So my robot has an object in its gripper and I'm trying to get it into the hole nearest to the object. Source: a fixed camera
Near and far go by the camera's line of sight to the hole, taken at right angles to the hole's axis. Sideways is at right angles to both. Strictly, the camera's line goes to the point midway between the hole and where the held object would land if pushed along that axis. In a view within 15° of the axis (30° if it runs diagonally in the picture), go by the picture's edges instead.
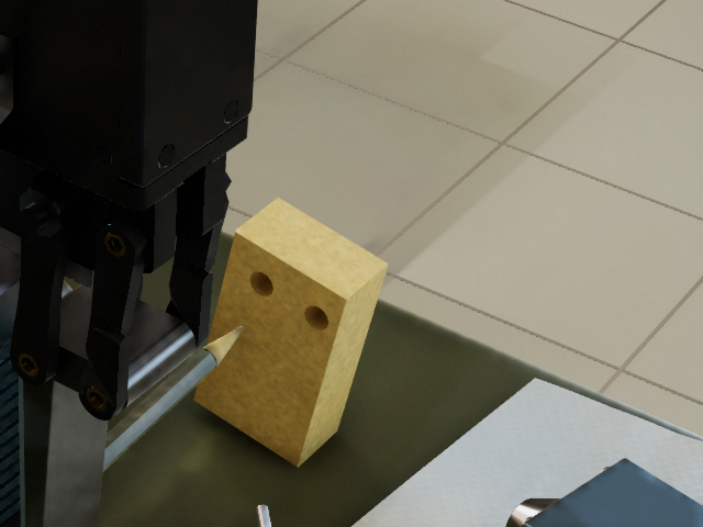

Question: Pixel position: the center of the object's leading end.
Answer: (242, 327)
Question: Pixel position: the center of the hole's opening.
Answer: (261, 284)
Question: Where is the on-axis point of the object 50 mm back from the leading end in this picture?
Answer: (131, 429)
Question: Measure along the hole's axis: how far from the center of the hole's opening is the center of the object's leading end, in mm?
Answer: 13 mm
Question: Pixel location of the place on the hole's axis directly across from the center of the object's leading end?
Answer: (234, 306)
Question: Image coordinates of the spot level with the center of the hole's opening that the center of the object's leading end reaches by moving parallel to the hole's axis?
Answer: (269, 304)
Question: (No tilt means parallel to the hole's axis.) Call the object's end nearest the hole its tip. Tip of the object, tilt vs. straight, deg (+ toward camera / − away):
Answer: 5°
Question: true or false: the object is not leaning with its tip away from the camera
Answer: true
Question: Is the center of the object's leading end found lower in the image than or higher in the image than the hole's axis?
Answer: Lower
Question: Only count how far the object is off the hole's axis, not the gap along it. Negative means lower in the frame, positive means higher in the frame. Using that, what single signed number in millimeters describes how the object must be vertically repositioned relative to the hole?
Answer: +6 mm
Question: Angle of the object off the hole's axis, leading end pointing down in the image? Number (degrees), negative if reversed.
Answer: -2
